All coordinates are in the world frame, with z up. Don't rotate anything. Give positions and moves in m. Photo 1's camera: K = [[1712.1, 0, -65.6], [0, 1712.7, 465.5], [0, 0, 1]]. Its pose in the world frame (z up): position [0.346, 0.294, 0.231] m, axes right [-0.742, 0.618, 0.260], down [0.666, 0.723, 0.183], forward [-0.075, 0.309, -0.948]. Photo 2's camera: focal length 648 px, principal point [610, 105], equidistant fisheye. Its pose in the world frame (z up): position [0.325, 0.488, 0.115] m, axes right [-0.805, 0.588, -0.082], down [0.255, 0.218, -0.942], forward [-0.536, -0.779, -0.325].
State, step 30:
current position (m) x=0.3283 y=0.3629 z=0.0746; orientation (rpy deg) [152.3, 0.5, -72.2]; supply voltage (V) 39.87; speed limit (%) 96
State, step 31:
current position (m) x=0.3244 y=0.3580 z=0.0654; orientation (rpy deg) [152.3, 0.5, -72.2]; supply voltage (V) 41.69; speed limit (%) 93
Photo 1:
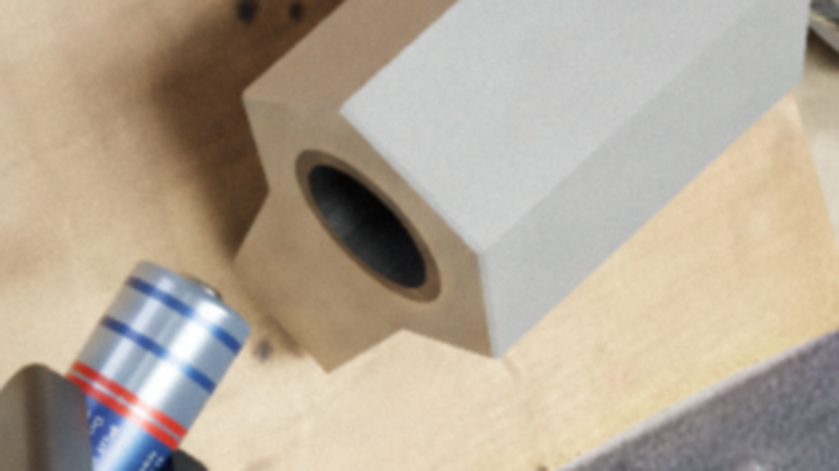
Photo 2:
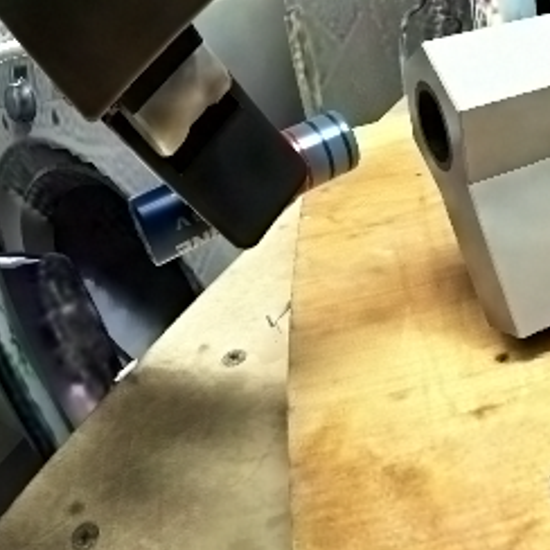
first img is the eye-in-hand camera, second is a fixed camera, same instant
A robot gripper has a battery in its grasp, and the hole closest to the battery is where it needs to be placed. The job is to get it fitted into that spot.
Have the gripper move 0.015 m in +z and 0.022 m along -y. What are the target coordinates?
x=0.3244 y=0.3360 z=0.0804
